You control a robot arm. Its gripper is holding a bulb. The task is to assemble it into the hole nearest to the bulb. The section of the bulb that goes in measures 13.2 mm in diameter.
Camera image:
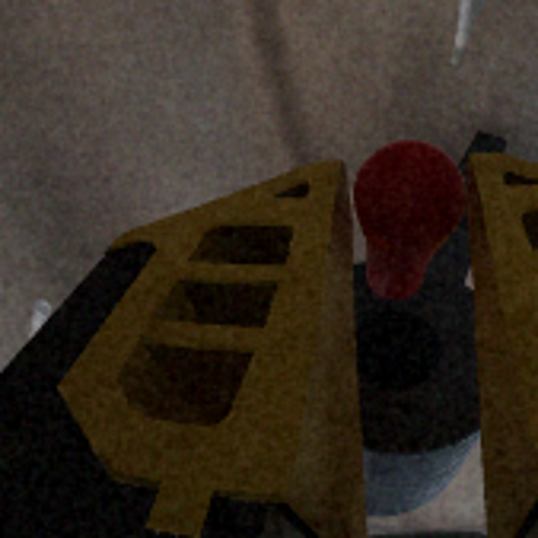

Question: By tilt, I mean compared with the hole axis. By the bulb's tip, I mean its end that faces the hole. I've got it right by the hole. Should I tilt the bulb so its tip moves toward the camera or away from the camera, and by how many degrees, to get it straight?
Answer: Tip toward the camera, 17°
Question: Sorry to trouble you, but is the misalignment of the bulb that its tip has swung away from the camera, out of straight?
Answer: Yes
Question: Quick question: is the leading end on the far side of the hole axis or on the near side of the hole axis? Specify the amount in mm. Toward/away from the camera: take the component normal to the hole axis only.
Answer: 10 mm to the far side
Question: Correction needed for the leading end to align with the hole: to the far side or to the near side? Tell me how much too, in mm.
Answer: 10 mm to the near side
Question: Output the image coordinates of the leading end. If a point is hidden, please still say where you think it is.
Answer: (394, 275)
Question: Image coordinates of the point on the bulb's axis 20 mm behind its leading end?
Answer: (402, 232)
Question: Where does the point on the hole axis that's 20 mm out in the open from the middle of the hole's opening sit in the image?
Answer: (411, 288)
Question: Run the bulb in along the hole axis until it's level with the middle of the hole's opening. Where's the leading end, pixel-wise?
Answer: (388, 304)
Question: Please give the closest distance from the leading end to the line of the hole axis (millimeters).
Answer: 10
